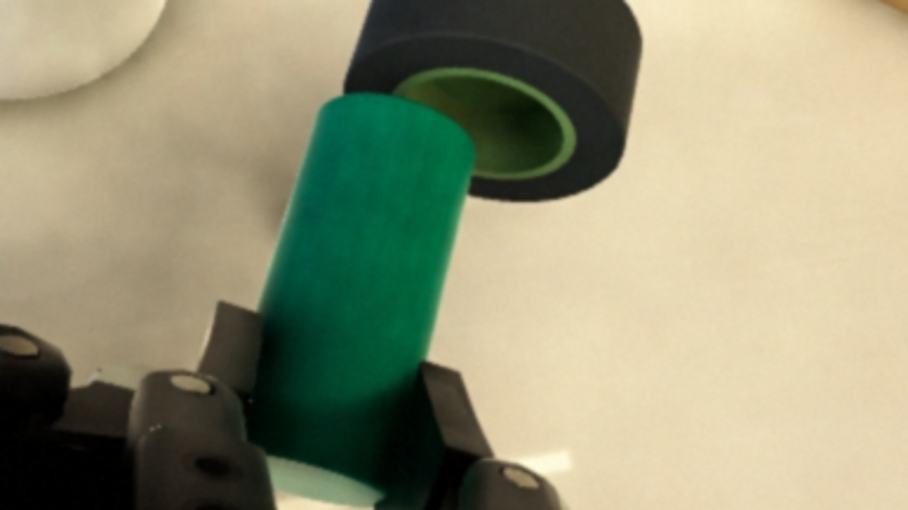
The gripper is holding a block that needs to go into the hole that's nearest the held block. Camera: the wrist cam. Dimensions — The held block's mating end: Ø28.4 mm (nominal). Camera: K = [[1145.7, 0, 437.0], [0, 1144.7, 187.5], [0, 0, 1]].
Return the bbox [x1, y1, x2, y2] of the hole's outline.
[400, 75, 563, 173]
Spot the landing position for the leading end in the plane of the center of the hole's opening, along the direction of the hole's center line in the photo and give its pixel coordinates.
[404, 111]
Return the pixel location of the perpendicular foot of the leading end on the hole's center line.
[474, 152]
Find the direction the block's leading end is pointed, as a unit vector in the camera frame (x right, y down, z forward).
[0.22, -0.87, 0.44]
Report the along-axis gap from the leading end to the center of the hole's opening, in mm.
5.2 mm
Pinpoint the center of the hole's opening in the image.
[481, 127]
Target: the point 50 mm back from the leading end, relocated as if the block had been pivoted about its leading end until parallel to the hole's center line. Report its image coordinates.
[315, 405]
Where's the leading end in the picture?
[396, 135]
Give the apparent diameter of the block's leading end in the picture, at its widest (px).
164 px
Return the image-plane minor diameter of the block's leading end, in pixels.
77 px
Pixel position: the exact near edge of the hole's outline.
[496, 81]
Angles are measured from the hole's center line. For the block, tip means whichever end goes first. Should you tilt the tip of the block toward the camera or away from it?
away
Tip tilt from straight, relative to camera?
4° toward the camera.
